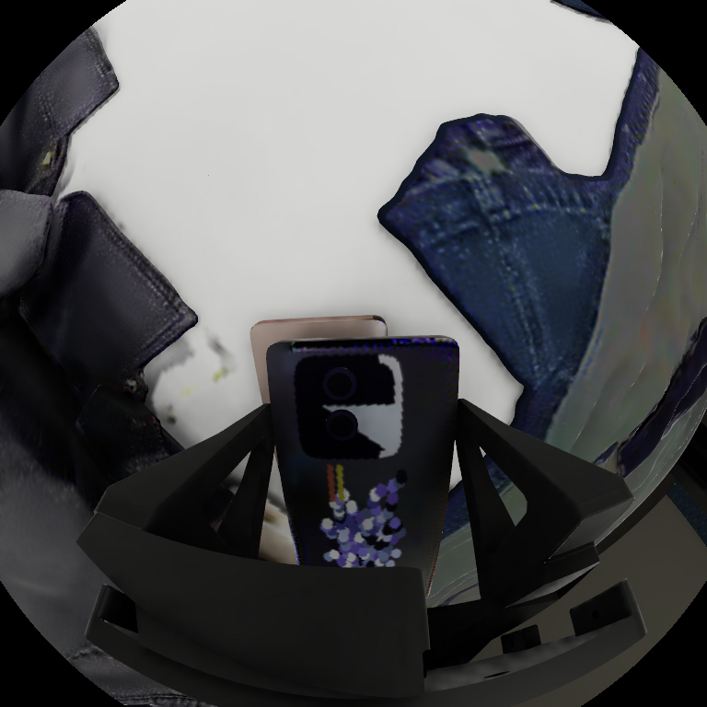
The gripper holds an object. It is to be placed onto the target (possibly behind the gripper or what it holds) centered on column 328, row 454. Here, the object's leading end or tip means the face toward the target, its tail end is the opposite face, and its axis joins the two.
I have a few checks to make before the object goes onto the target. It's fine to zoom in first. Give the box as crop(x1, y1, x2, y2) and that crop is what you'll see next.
crop(140, 210, 570, 640)
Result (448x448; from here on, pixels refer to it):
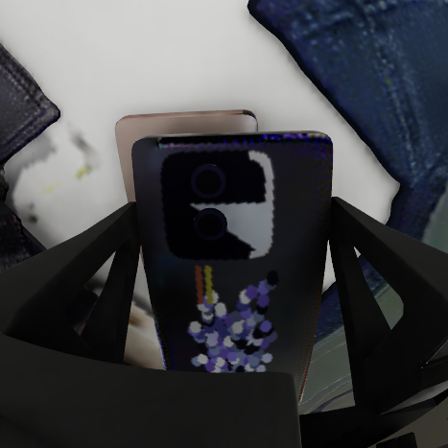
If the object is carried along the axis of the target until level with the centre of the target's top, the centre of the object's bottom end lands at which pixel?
(235, 254)
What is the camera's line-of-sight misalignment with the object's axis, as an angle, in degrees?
38 deg
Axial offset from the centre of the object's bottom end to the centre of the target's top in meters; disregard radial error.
0.0385 m
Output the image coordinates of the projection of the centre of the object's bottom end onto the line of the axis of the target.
(188, 305)
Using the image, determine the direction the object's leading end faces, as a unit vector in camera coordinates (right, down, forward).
[0.03, -0.15, 0.99]
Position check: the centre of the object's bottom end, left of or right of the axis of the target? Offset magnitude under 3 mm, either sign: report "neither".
Right
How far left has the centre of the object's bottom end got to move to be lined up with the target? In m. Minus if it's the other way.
0.0221
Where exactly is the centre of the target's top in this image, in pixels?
(196, 254)
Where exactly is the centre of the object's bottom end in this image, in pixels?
(235, 305)
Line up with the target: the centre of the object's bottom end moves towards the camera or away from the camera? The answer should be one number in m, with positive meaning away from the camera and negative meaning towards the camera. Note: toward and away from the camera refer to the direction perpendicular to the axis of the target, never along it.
0.0027
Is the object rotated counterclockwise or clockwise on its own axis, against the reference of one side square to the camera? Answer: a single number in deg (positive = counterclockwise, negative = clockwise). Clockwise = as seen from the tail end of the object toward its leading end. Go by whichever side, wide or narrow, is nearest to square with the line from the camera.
0
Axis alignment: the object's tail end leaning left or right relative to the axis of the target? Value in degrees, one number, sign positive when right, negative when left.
-1
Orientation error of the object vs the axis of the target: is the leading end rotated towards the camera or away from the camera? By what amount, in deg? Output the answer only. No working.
Away, 13 deg
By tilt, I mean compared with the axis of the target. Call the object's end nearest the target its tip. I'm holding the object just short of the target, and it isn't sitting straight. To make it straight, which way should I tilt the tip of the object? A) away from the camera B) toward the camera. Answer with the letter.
B
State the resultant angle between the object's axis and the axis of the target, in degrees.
13 deg
